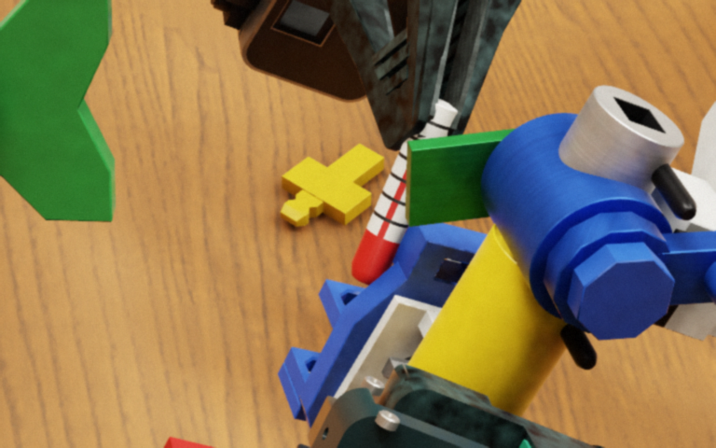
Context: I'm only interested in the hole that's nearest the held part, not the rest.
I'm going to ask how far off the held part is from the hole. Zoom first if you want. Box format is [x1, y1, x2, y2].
[290, 120, 540, 370]
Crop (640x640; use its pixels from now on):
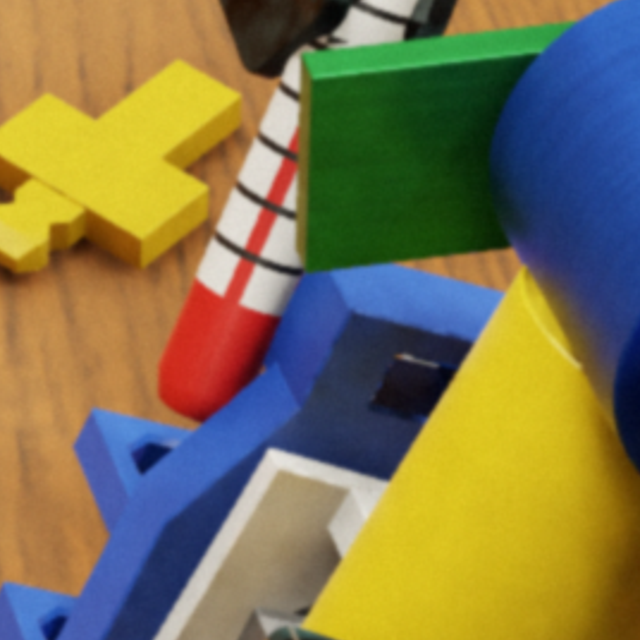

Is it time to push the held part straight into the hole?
Not yet. Tilt the held part's rear end 4.9° right and 12.5° closer to the camera, pivoting on its leading end. Move the held part 2.1 mm right and 7.9 mm farther from the camera. Then push it straight in.

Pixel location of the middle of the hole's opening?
[182, 471]

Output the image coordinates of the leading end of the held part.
[190, 411]

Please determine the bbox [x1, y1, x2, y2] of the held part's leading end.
[151, 391, 229, 430]

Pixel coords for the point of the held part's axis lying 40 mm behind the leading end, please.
[362, 14]

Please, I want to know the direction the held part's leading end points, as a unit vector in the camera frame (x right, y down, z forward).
[-0.39, 0.90, 0.21]

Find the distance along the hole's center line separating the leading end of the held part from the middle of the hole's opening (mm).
9.8 mm

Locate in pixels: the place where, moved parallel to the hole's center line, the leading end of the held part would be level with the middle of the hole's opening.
[144, 495]

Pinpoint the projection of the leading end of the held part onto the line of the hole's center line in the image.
[228, 388]

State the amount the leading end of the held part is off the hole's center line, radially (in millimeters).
8.2 mm

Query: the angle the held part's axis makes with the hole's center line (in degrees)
13.5°
